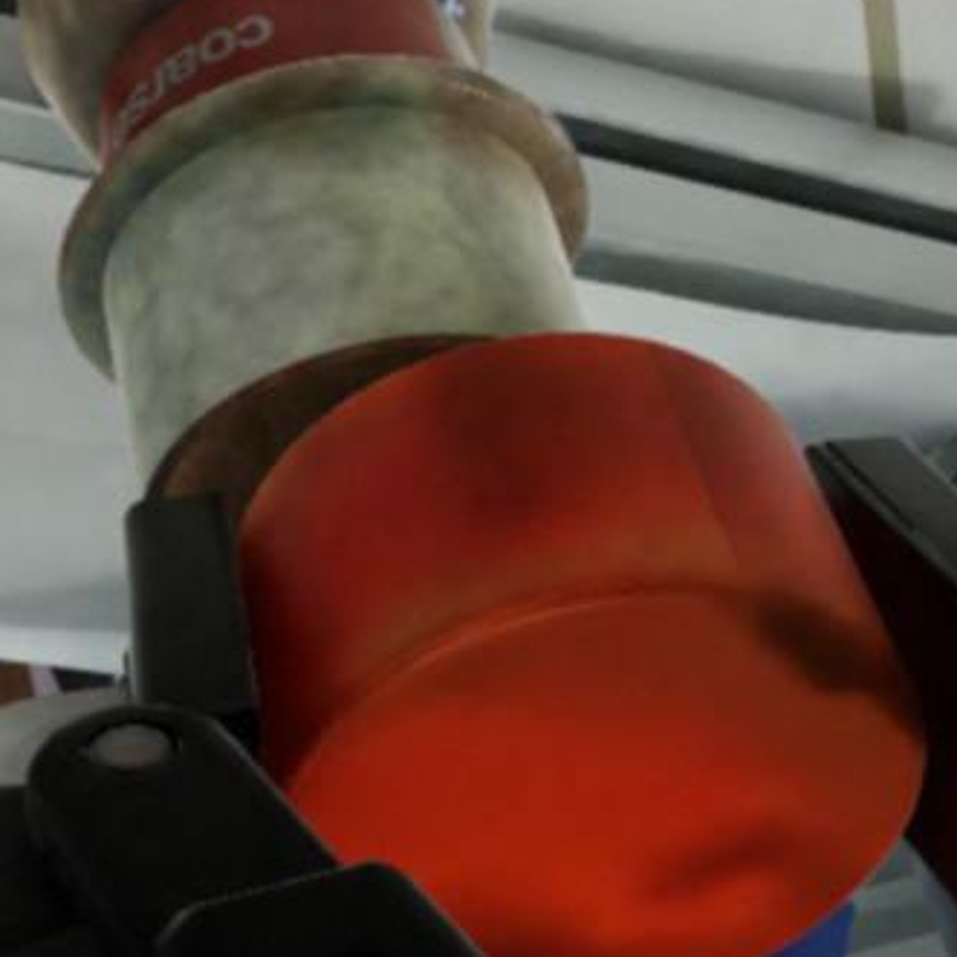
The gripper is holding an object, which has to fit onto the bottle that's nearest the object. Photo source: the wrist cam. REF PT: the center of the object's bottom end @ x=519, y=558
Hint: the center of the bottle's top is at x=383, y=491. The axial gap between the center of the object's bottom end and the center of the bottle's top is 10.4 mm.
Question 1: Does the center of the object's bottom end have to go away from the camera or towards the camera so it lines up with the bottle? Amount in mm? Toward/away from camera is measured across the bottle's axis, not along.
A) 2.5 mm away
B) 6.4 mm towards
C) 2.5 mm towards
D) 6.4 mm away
A

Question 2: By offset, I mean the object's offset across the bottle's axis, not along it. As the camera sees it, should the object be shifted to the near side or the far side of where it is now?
the far side

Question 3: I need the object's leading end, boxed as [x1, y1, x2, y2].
[228, 328, 810, 755]

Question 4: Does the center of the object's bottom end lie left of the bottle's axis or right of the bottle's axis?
right

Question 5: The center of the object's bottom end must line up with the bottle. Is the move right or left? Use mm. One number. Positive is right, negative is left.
-8.4

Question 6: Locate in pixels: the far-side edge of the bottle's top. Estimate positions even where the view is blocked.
x=421, y=613

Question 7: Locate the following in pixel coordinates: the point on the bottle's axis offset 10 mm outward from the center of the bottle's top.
x=411, y=599

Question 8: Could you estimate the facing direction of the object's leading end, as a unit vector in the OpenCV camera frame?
[-0.08, -0.62, 0.78]

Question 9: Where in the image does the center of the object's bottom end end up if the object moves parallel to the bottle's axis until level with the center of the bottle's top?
x=486, y=445

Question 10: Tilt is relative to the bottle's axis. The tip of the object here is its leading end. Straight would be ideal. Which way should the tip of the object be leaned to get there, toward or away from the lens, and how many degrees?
Toward the lens, 13°

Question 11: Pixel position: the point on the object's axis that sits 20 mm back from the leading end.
x=584, y=769
